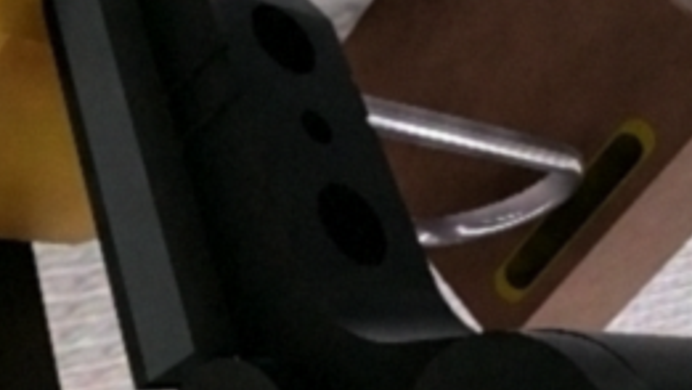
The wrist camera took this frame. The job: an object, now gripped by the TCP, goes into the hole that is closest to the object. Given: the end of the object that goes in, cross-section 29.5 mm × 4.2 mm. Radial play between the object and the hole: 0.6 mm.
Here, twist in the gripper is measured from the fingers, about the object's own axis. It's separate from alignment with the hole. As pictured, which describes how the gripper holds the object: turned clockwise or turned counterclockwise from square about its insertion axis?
It's held turned clockwise from square.
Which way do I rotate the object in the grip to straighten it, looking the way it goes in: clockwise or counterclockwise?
counterclockwise
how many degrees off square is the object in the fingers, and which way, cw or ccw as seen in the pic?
5° cw
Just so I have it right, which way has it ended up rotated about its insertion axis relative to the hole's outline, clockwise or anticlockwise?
Clockwise
